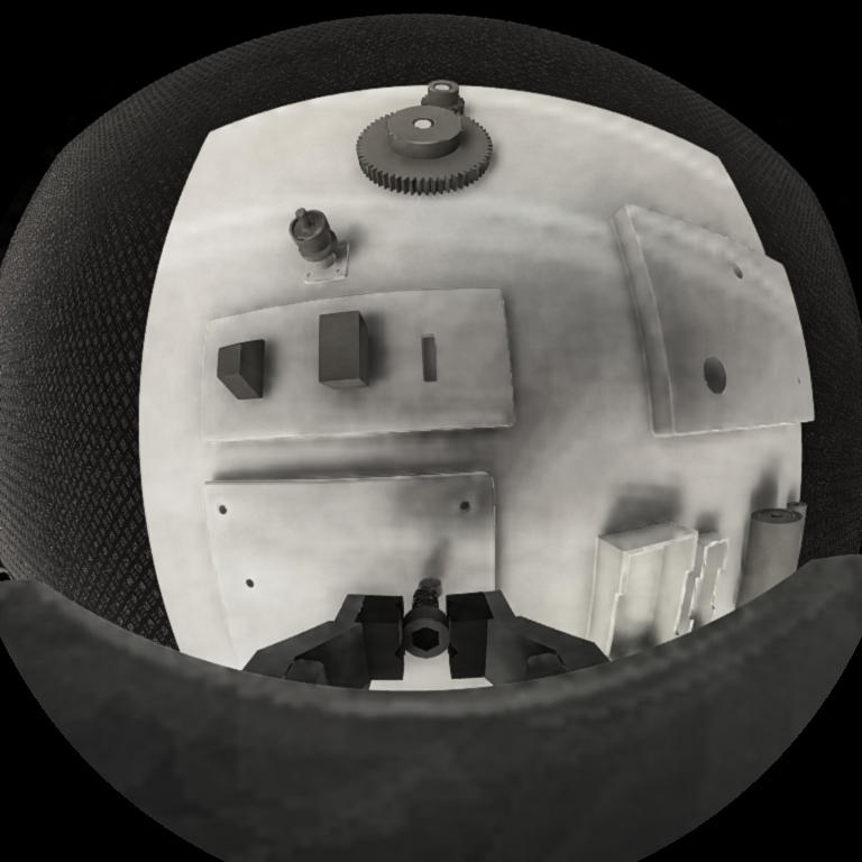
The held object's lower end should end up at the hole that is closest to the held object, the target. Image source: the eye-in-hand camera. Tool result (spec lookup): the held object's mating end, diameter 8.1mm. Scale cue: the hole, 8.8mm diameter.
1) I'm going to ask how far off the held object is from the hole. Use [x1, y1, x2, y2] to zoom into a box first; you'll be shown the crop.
[380, 550, 500, 670]
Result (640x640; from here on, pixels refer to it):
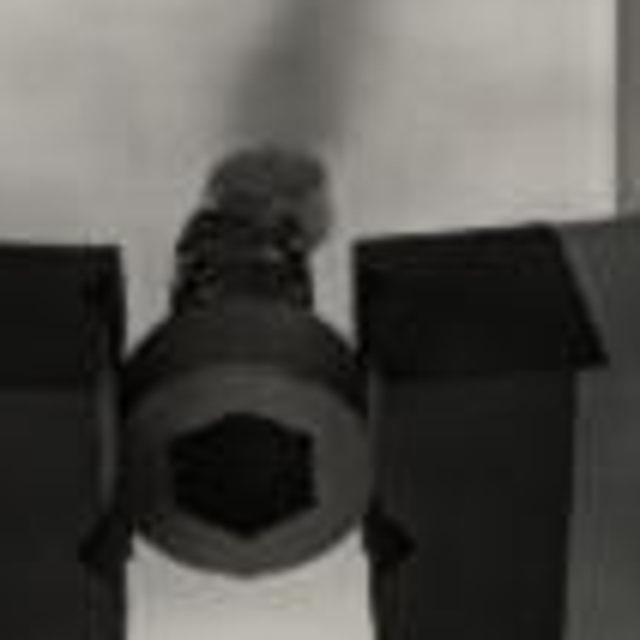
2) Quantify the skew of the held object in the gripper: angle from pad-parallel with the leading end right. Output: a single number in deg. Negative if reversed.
0
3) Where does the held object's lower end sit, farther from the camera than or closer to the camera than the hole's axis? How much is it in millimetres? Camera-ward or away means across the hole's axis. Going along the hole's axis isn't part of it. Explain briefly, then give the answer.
Leading end at (242, 250), hole at (268, 208)
Gap along the axis ≈ 6.4 mm
Pushed straight in, it lands at (242, 206)
Its miss has a component of 1.3 px closer to the camera
Scale that way ≈ 13.32 px/mm
Offset = 1.3 / 13.32 = 0.1 mm
So: Closer, 0.1 mm
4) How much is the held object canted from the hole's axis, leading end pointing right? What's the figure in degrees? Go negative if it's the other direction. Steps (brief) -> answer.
Leading end at (242, 250)
20 mm back along its center line: (243, 396)
If it were straight, that would be at (240, 418)
The difference has a component of 3.3 px right
At about 19.76 px/mm, that's 3.3 / 19.76 = 0.2 mm
Its rear end leans asin(0.2 / 20) = 1° that way, so its leading end points left
So: -1
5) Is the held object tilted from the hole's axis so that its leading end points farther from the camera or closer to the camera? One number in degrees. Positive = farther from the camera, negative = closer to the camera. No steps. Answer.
4
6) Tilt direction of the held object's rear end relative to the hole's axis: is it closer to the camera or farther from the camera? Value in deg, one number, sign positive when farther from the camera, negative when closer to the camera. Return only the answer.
-4
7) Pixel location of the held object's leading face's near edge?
(241, 190)
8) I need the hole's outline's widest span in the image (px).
138 px
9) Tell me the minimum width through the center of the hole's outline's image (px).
118 px
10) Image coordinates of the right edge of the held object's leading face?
(309, 249)
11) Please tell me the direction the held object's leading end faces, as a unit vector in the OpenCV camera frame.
[-0.02, 0.10, 1.00]
